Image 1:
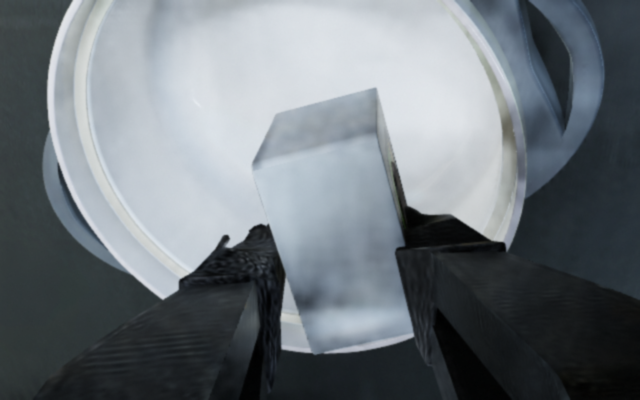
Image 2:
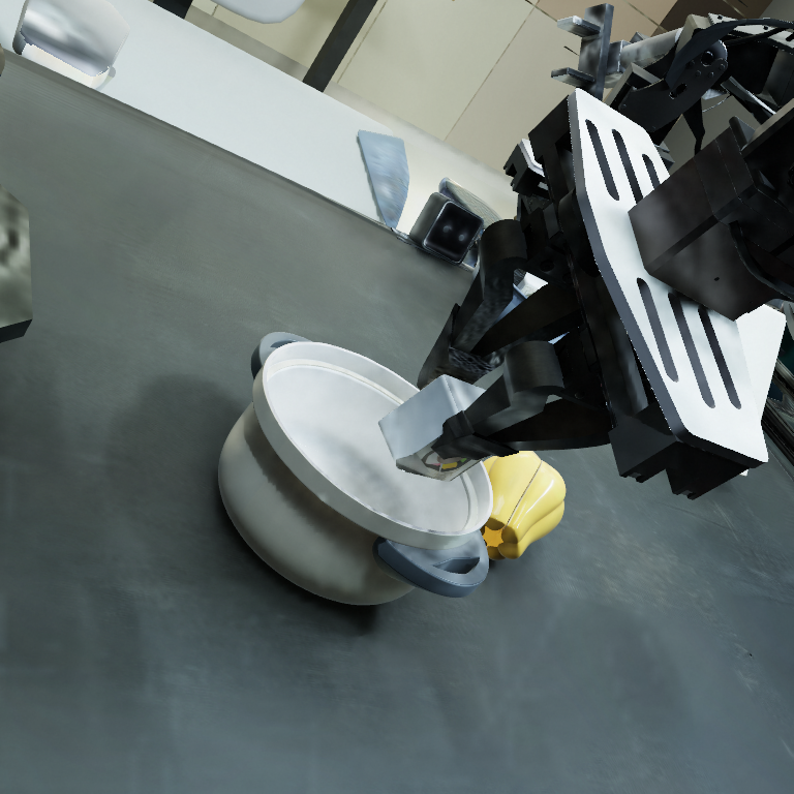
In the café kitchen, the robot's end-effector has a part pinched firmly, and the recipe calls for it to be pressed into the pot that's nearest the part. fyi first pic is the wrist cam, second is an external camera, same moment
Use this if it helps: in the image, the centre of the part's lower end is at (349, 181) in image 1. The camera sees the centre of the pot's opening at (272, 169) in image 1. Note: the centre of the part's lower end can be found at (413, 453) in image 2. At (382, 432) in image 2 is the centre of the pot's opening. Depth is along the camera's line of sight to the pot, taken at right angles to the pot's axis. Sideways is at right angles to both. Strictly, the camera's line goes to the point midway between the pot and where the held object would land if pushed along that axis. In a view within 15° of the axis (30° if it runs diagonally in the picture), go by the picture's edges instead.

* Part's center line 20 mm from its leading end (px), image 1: (346, 216)
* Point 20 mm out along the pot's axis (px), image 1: (245, 215)
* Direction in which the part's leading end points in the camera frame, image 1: [0.07, -0.37, 0.93]
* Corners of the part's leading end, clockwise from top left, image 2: (375, 423), (431, 439), (448, 482), (392, 469)
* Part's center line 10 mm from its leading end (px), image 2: (430, 441)
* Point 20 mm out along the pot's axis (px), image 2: (407, 399)
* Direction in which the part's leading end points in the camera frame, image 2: [-0.72, 0.53, 0.44]
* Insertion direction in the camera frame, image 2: [-0.54, 0.72, 0.42]
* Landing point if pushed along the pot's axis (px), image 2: (402, 467)
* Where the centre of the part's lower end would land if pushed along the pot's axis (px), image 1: (357, 163)

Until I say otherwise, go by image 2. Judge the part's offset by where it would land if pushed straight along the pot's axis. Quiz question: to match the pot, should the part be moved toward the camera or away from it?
Away from it

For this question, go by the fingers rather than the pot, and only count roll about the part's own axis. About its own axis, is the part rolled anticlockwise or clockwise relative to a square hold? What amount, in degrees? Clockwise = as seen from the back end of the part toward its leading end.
12 degrees anticlockwise

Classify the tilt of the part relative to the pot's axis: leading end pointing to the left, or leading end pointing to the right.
Left

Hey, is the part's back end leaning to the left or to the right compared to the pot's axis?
Right

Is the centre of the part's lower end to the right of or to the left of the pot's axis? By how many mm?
15.6 mm right

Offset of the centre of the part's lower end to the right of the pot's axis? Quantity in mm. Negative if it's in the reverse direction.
15.6
